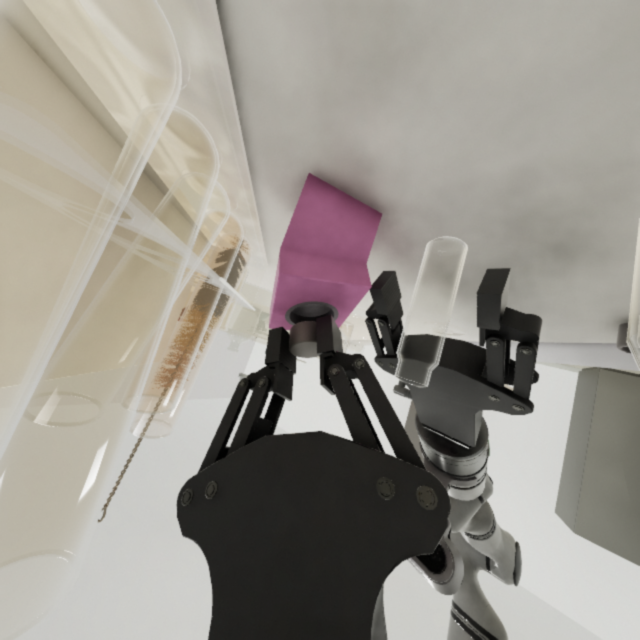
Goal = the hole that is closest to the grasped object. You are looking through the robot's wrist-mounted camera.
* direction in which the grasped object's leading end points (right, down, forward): [-0.04, -0.83, 0.56]
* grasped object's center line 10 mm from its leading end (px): (308, 346)
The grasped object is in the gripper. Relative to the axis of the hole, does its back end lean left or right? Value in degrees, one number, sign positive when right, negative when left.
-1
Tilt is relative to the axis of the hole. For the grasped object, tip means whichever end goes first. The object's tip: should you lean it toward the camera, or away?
toward
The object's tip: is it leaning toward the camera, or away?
away
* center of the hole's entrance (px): (311, 316)
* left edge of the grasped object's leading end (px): (289, 331)
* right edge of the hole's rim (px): (334, 315)
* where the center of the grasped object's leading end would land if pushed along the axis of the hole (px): (307, 316)
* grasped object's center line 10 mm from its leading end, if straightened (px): (309, 347)
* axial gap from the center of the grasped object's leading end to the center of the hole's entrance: 9 mm
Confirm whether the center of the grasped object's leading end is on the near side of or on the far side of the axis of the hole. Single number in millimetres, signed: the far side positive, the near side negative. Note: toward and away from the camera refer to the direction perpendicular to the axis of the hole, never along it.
0
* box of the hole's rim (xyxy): [289, 304, 334, 327]
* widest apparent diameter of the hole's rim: 45 px
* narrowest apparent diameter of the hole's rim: 23 px
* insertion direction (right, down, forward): [-0.06, -0.87, 0.49]
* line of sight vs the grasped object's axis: 59°
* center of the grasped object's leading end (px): (308, 330)
